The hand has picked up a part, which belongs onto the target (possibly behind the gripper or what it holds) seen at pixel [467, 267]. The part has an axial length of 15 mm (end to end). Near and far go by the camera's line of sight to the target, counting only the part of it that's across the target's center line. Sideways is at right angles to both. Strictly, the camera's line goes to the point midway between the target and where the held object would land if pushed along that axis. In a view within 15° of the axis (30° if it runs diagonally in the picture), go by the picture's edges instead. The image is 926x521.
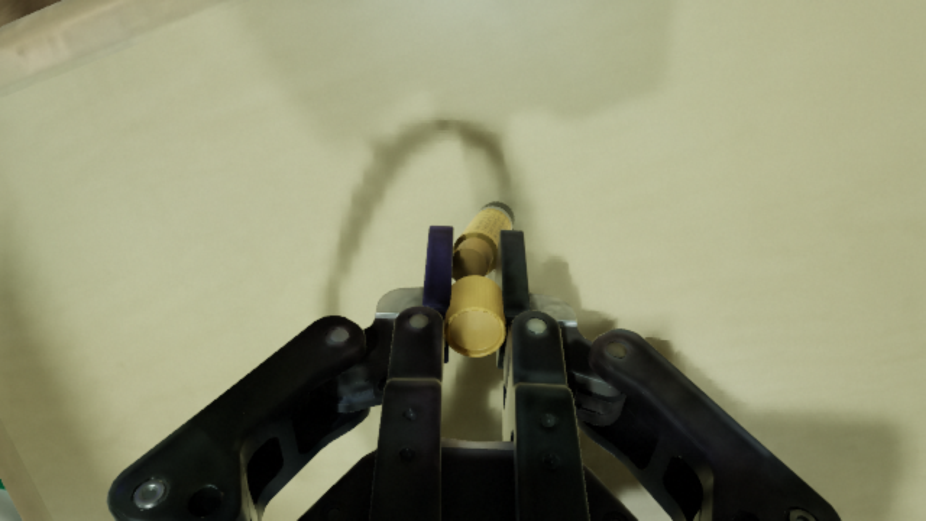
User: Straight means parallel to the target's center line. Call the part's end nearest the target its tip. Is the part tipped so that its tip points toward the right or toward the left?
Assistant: Its tip points toward the left.
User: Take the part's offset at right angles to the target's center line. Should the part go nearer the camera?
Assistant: Yes
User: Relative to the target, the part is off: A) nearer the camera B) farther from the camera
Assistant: B
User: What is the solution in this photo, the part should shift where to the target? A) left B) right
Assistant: A
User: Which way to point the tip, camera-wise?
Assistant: Away from the camera.
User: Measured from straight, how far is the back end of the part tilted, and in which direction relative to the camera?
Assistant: 8°, away from the camera
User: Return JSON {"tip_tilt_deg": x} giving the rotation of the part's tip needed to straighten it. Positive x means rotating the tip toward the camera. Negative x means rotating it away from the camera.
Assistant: {"tip_tilt_deg": -8}
